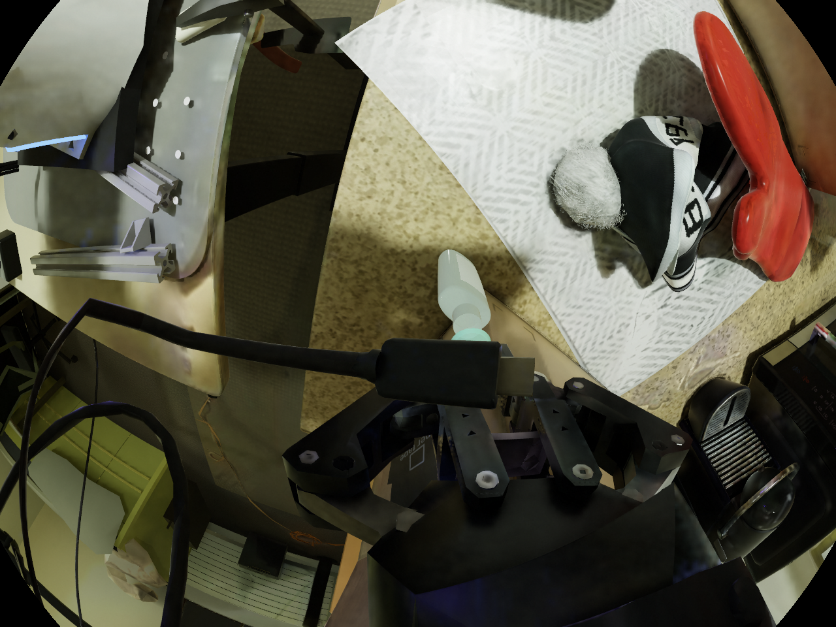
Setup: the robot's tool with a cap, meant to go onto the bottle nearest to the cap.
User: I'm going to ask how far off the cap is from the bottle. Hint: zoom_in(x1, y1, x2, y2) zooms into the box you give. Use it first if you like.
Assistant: zoom_in(420, 290, 520, 390)
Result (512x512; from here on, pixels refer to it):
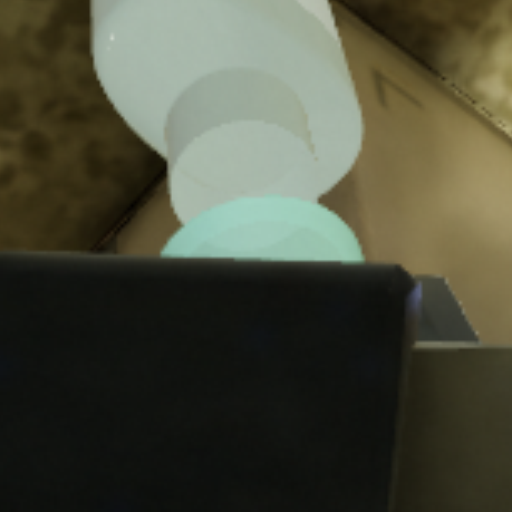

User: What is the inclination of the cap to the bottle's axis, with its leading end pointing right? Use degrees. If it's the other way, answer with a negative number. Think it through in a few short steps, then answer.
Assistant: Leading end at (258, 273)
10 mm back along its center line: (269, 339)
If it were straight, that would be at (267, 328)
The difference has a component of 1.1 px right
At about 9.76 px/mm, that's 1.1 / 9.76 = 0.1 mm
Its tail end leans asin(0.1 / 10) = 1° that way, so its leading end points left
Answer: -1

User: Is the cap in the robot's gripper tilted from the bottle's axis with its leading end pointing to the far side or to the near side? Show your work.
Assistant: Leading end at (258, 273)
10 mm back along its center line: (269, 339)
If it were straight, that would be at (267, 328)
The difference has a component of 12.2 px to the far side
At about 7.85 px/mm, that's 12.2 / 7.85 = 1.6 mm
Its tail end leans asin(1.6 / 10) = 9° that way, so its leading end points to the near side
Answer: Near side
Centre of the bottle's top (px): (245, 186)
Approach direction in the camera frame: [0.05, -0.48, 0.88]
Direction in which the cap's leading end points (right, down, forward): [0.01, -0.61, 0.80]
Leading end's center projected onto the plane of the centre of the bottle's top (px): (245, 188)
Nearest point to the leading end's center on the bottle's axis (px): (258, 272)
